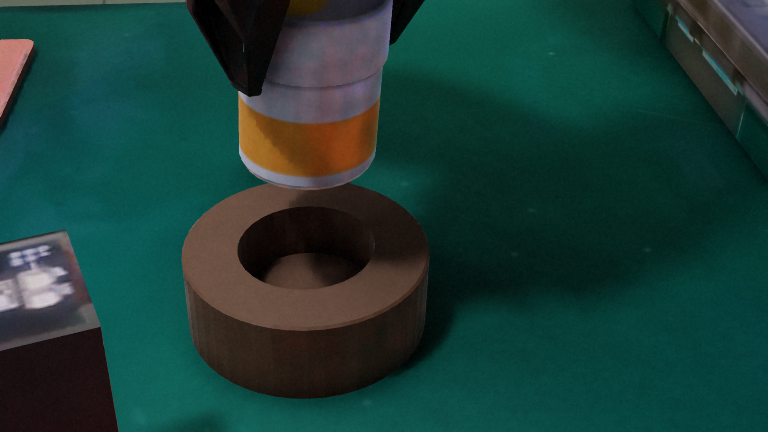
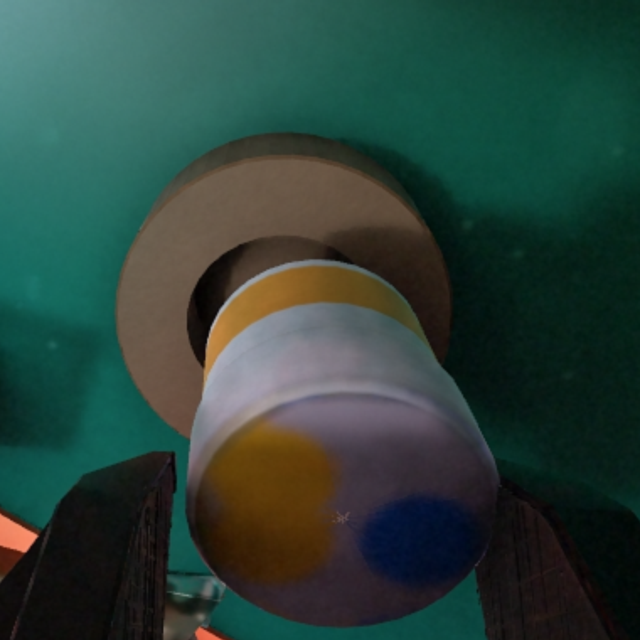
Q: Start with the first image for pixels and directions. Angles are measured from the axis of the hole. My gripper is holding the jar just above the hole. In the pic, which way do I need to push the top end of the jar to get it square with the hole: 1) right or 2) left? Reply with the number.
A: 2
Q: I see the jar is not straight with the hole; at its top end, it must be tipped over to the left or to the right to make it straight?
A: It must be tipped to the left.
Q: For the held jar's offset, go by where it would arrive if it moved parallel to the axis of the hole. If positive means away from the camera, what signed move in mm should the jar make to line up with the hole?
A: -6 mm
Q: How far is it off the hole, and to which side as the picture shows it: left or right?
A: 1 mm to the right
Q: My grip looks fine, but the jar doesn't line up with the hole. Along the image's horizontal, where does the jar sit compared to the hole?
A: To the right of it.
